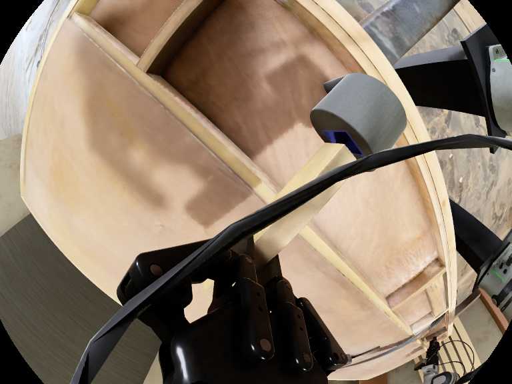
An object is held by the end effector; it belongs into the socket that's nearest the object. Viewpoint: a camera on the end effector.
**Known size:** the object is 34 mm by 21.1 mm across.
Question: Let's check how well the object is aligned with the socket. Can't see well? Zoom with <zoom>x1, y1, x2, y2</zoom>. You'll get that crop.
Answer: <zoom>220, 100, 400, 280</zoom>
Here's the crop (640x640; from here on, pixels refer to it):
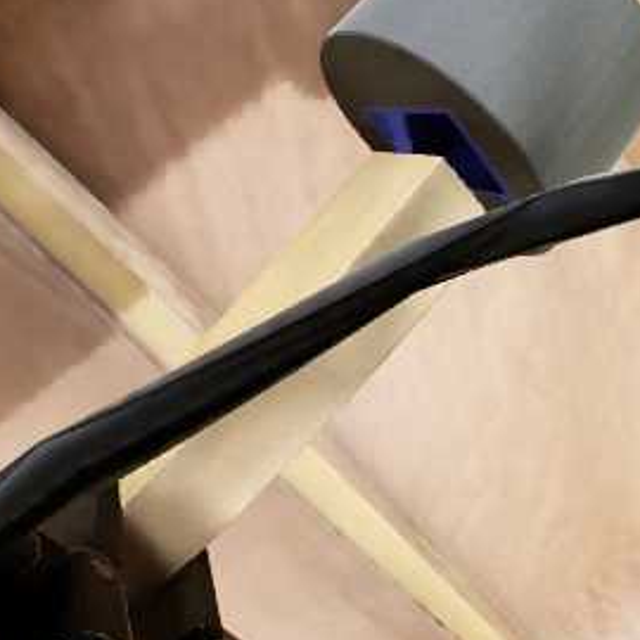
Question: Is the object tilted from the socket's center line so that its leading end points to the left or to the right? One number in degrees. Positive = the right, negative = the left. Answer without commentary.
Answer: -1
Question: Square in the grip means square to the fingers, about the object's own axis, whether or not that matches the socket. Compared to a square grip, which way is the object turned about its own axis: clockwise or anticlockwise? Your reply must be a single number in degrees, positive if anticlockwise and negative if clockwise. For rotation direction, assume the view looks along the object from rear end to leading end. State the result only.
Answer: -2
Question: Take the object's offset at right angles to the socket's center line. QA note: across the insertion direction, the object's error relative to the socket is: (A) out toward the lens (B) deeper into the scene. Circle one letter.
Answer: B
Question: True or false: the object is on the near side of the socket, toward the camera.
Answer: False
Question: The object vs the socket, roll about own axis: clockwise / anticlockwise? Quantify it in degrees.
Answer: anticlockwise, 2 degrees
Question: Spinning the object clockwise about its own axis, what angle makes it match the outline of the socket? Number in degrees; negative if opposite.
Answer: +2
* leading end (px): (431, 185)
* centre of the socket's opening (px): (432, 150)
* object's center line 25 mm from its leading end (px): (362, 265)
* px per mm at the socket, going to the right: 4.4
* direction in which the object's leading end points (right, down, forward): [0.67, -0.74, -0.12]
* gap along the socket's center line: 0.57 cm
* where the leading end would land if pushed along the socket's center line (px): (446, 168)
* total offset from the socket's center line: 0.56 cm
